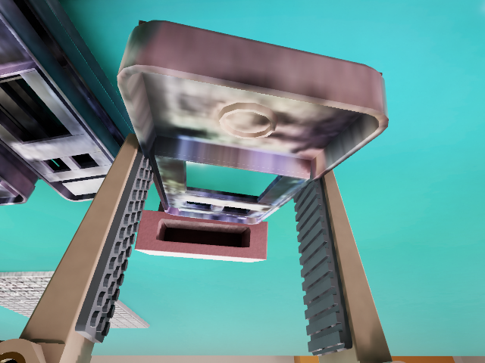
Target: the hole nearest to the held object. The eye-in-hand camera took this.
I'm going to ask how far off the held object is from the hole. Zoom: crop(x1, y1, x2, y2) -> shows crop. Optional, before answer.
crop(100, 10, 370, 280)
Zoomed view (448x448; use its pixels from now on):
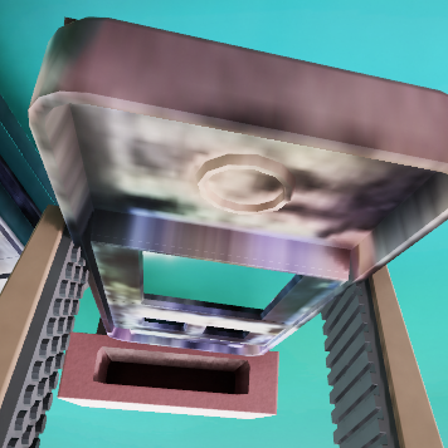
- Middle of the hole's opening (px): [174, 371]
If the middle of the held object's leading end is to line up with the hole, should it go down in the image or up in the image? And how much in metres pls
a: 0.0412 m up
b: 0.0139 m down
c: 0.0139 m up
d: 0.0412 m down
b
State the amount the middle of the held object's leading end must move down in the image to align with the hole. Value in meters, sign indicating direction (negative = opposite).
0.0139
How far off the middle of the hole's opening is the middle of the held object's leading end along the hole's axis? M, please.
Can't tell exactly when looking along the axis: roughly 0.0000 to 0.0080 m. A look from the side would settle it.
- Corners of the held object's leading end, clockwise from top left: [123, 309], [253, 326], [250, 356], [118, 340]
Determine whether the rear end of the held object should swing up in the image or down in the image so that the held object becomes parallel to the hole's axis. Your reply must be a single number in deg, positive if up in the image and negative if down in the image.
-1
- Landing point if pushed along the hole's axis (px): [187, 334]
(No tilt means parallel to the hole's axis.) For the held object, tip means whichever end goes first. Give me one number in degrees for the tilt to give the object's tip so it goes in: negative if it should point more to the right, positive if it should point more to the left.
-2°
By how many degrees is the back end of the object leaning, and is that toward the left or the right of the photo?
2°, toward the right.
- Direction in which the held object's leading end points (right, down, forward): [-0.18, 0.31, 0.93]
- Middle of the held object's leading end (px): [187, 333]
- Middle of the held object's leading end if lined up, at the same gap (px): [174, 370]
